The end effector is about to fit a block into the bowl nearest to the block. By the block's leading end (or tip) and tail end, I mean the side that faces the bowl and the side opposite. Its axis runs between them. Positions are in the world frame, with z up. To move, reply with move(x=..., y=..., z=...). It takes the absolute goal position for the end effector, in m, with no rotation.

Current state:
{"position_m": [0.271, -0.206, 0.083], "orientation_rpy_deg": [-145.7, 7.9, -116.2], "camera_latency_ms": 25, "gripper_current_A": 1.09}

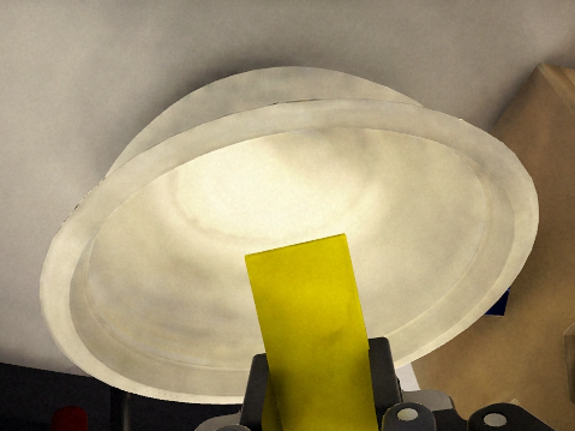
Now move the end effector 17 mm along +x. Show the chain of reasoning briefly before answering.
Now at [0.271, -0.206, 0.083]
Move by [0.017, 0.000, 0.000]
x: 0.271 + 0.017 = 0.288
y: -0.206 + 0.000 = -0.206
z: 0.083 + 0.000 = 0.083
Answer: move(x=0.288, y=-0.206, z=0.083)
